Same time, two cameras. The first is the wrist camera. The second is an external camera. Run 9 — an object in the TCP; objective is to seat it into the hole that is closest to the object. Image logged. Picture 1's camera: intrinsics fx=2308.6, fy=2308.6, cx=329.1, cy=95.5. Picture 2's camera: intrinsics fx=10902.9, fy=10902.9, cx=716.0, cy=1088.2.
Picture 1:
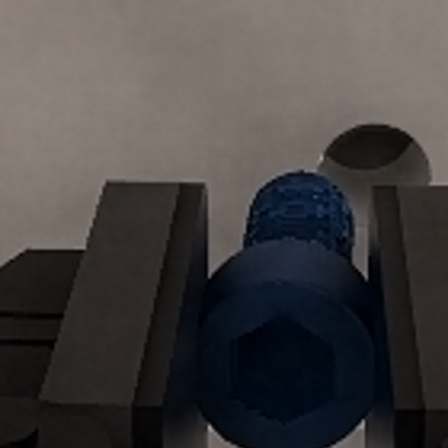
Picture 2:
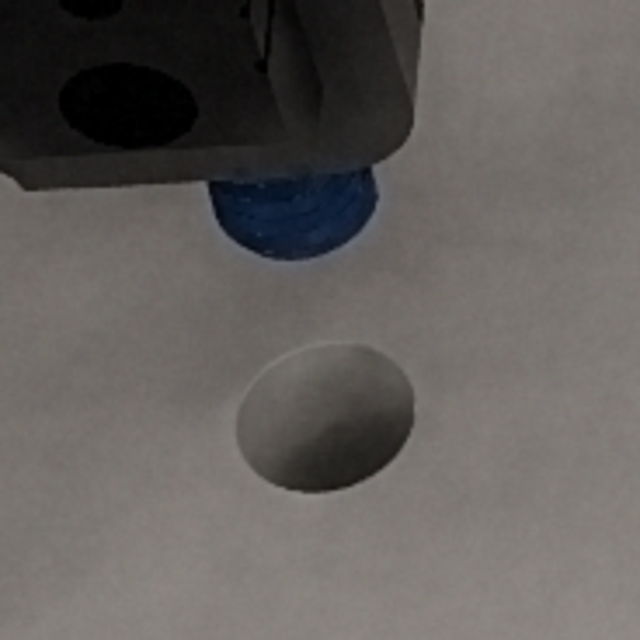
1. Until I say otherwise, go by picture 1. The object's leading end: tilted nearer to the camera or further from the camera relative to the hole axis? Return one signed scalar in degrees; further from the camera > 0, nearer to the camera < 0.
1

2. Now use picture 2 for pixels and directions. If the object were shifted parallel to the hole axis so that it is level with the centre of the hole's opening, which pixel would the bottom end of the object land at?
(333, 315)

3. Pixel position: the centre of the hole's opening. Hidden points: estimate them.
(324, 415)

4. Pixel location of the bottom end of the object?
(296, 201)

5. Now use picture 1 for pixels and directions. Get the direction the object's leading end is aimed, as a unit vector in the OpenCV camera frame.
[0.03, -0.29, 0.96]

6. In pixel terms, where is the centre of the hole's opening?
(373, 178)

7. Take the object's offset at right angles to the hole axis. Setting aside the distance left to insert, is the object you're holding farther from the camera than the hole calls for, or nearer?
Nearer

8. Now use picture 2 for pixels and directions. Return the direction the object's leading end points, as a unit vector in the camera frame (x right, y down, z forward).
[0.14, 0.58, 0.80]

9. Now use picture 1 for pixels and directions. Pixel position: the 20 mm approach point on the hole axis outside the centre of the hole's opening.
(388, 273)

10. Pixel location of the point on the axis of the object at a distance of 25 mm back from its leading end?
(285, 352)

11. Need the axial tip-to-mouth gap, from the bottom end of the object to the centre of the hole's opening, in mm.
9.8 mm

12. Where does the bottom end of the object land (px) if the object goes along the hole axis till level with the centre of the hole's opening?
(298, 177)

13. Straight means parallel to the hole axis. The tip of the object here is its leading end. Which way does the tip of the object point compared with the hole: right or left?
Right

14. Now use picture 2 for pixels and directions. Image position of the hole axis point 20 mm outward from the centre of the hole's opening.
(246, 179)

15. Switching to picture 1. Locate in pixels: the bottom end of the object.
(301, 221)
